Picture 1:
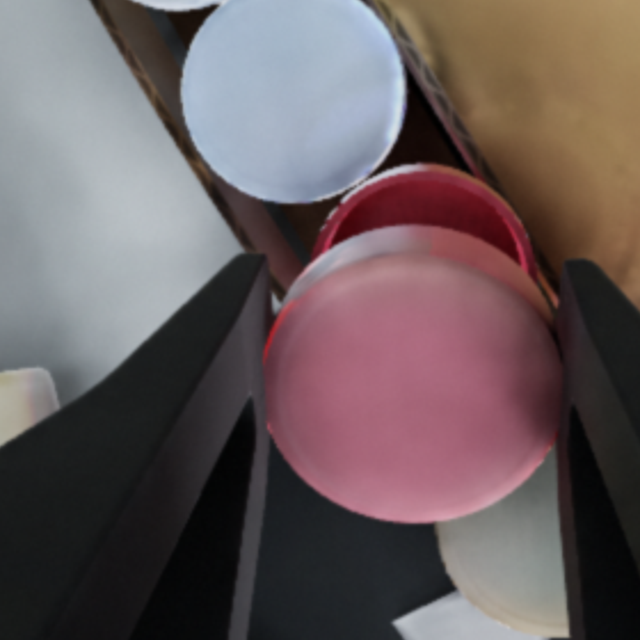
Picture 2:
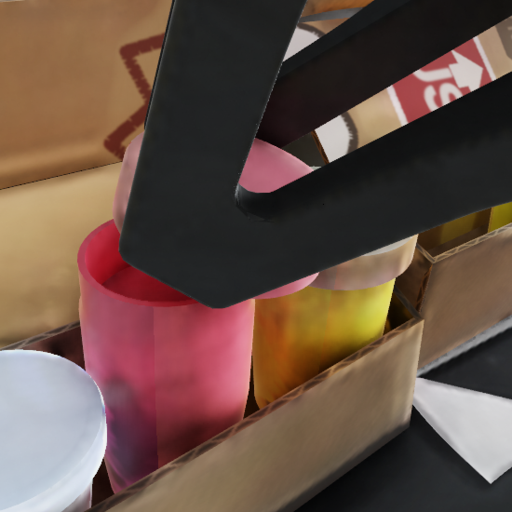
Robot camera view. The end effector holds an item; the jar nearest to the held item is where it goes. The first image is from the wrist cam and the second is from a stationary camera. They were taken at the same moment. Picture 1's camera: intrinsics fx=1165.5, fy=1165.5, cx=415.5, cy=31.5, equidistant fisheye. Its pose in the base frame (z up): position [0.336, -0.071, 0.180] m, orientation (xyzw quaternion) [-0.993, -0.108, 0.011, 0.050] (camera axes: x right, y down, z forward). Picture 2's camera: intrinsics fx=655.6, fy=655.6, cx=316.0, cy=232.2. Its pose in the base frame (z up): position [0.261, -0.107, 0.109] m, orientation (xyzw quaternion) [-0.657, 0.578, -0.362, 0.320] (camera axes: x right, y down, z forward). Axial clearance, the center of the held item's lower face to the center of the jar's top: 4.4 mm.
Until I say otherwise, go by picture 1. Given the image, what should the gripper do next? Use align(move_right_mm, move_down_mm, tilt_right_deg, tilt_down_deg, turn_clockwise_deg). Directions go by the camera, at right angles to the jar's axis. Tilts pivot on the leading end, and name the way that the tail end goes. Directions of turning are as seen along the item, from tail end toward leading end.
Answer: align(0.8, -7.4, 1, -14, 0)
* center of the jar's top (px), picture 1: (422, 285)
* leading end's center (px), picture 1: (415, 360)
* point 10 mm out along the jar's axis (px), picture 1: (422, 297)
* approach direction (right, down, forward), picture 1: [0.01, 0.10, 0.99]
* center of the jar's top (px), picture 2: (168, 251)
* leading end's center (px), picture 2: (221, 229)
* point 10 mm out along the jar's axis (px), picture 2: (167, 191)
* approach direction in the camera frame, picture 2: [-0.11, 0.84, 0.53]
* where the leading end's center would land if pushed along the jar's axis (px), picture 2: (220, 255)
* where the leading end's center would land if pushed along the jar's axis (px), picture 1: (415, 352)
